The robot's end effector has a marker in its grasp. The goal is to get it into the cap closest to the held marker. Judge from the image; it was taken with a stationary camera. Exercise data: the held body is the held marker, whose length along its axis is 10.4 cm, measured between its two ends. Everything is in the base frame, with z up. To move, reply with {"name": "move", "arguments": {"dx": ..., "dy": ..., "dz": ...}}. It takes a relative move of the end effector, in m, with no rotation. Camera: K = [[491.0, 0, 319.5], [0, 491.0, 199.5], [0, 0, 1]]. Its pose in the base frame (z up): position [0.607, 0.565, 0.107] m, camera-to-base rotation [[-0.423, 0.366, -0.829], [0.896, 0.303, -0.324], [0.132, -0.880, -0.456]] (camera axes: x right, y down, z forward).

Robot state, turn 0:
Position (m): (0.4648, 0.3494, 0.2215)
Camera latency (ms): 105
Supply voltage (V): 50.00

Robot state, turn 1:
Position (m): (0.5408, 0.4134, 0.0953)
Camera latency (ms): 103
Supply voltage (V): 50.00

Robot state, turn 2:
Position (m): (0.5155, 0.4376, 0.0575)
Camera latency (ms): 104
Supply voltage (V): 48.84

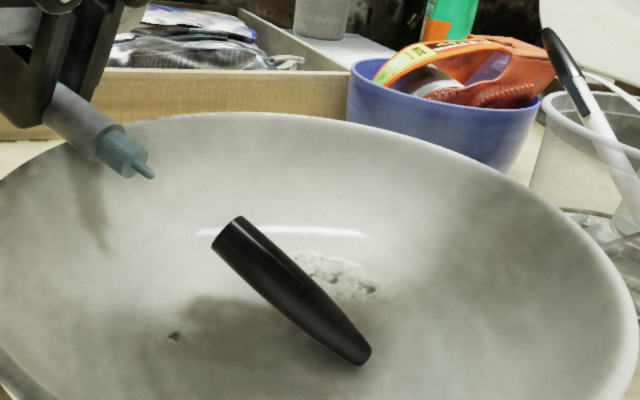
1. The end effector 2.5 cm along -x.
{"name": "move", "arguments": {"dx": -0.0250, "dy": 0.0000, "dz": 0.0000}}
